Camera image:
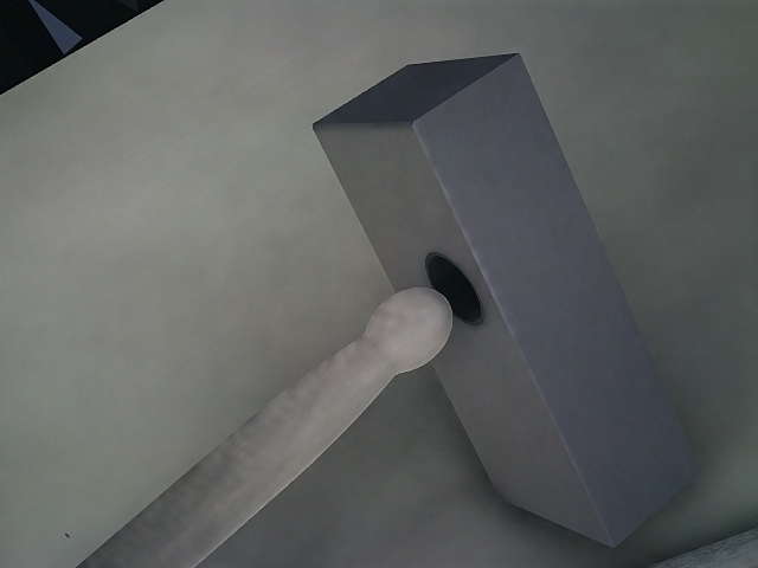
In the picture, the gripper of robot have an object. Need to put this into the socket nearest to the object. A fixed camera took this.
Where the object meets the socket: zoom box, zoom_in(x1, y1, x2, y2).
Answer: zoom_in(240, 220, 520, 500)
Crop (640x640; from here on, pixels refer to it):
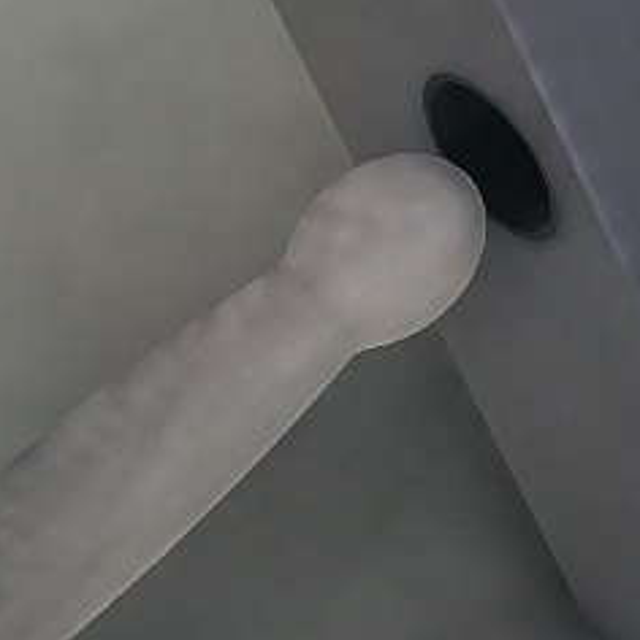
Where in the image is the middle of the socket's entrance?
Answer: (489, 157)
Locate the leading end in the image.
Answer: (468, 178)
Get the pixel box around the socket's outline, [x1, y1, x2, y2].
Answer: [429, 81, 550, 232]
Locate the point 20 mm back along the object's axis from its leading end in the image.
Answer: (296, 327)
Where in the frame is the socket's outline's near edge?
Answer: (519, 135)
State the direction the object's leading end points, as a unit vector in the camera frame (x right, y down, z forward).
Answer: [0.74, -0.64, 0.21]
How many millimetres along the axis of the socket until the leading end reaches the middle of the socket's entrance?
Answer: 3 mm
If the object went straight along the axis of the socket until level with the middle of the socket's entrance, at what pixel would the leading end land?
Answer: (490, 161)
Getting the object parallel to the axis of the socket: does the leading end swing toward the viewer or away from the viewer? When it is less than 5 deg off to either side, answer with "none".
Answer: Away
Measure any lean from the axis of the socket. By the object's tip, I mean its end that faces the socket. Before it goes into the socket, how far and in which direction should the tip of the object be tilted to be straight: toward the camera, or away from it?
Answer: 9.4° away from the camera
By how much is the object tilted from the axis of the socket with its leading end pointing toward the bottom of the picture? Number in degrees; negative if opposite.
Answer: -5.0
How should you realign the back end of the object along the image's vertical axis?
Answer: Tilt it up
